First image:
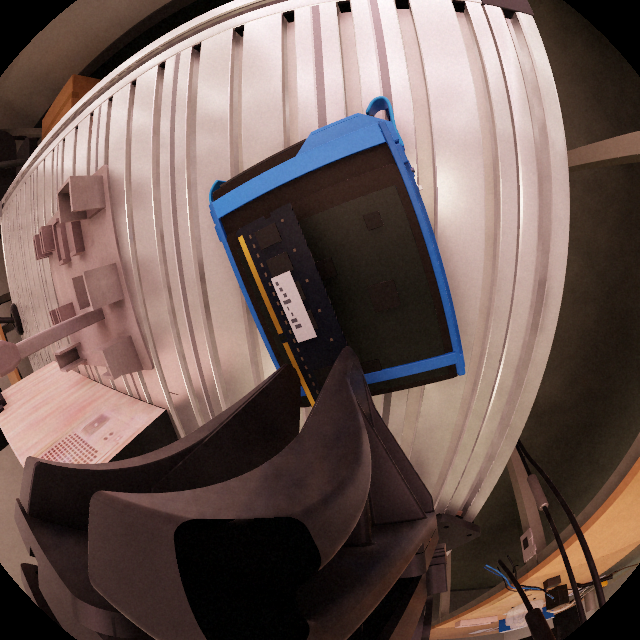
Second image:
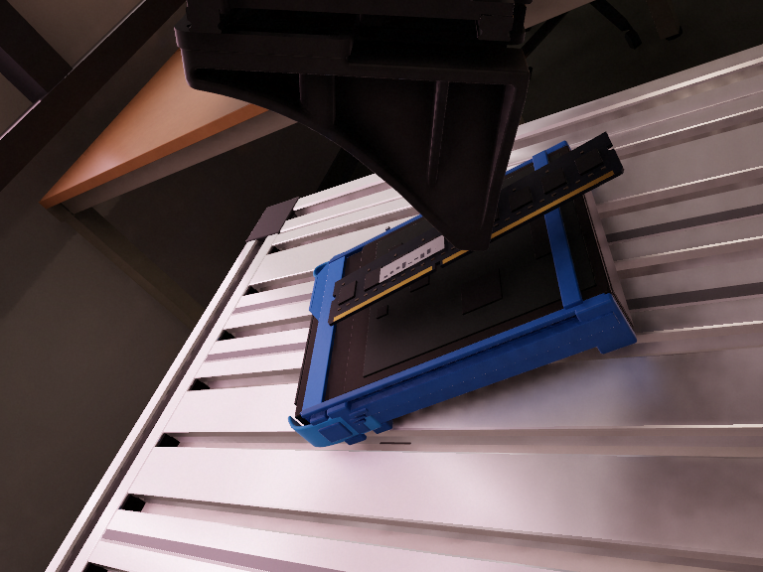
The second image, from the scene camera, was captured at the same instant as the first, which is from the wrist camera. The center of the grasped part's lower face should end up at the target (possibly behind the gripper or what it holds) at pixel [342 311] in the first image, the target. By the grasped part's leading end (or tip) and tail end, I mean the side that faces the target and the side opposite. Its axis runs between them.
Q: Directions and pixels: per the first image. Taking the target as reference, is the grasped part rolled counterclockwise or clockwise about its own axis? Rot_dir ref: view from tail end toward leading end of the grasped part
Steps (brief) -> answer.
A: Across its leading end, its midline runs from (263, 217) to (361, 449)
Matched to the target, that would run from (267, 215) to (357, 450)
So it's rolled about 2° counterclockwise
Answer: Counterclockwise
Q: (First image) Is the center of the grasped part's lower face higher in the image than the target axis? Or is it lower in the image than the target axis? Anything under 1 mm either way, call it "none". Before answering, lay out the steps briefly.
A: Leading end at (317, 347), target at (342, 311)
Gap along the axis ≈ 19.2 mm
Pushed straight on, it lands at (326, 332)
Its miss has a component of 22.8 px down in the image
Scale that way ≈ 1.76 px/mm
Offset = 22.8 / 1.76 = 13.0 mm
Answer: Lower
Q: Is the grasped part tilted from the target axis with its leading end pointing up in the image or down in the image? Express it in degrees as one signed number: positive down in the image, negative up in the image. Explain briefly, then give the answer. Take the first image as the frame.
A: Leading end at (317, 347)
10 mm back along its center line: (311, 355)
If it were straight, that would be at (311, 356)
The difference has a component of 1.1 px up in the image
At about 1.97 px/mm, that's 1.1 / 1.97 = 0.6 mm
Its tail end leans asin(0.6 / 10) = 3° that way, so its leading end points down in the image
Answer: 3
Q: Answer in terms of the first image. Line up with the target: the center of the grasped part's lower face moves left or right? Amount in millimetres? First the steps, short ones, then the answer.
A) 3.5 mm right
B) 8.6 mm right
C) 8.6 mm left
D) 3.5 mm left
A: Leading end at (317, 347), target at (342, 311)
Gap along the axis ≈ 19.2 mm
Pushed straight on, it lands at (326, 332)
Its miss has a component of 15.9 px left
Scale that way ≈ 1.85 px/mm
Offset = 15.9 / 1.85 = 8.6 mm
Answer: B
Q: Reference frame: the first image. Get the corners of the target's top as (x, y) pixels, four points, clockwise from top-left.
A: (228, 253), (406, 180), (459, 372), (295, 405)
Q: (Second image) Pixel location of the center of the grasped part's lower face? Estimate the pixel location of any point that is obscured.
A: (461, 238)
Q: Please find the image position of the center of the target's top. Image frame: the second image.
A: (464, 258)
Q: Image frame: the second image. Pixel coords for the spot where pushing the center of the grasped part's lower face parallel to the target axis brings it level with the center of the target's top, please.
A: (484, 268)
